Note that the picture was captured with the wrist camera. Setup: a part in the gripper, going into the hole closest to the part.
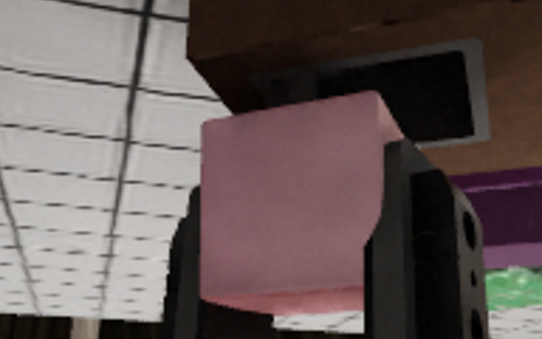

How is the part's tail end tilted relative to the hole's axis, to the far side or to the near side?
Far side
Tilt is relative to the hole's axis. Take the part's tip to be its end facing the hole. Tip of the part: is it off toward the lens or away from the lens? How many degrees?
Toward the lens, 5.5°
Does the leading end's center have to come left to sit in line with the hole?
No
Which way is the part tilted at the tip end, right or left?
Left
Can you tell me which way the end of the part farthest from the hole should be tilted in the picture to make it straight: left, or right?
Left
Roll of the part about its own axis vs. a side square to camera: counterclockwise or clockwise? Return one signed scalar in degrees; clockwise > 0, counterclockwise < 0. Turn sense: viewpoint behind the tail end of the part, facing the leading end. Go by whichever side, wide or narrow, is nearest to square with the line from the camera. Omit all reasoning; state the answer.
-17.5
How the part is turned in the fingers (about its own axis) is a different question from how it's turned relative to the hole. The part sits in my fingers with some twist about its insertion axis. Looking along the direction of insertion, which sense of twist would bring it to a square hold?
Counterclockwise
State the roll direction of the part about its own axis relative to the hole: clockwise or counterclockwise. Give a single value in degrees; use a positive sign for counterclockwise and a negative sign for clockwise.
2.6
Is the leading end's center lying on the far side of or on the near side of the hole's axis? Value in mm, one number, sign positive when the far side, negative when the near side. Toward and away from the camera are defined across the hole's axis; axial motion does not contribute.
1.0
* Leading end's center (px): (312, 135)
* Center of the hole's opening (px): (378, 110)
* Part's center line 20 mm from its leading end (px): (316, 236)
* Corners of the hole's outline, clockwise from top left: (267, 81), (463, 49), (475, 136), (316, 155)
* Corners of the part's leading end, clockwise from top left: (198, 119), (377, 87), (413, 148), (265, 170)
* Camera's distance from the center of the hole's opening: 13.2 cm
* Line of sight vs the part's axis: 68.8°
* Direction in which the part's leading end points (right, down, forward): [-0.02, -0.97, 0.26]
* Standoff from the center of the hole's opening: 4.3 mm
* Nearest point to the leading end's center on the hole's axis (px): (379, 130)
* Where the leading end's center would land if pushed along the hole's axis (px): (313, 115)
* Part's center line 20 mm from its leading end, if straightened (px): (312, 233)
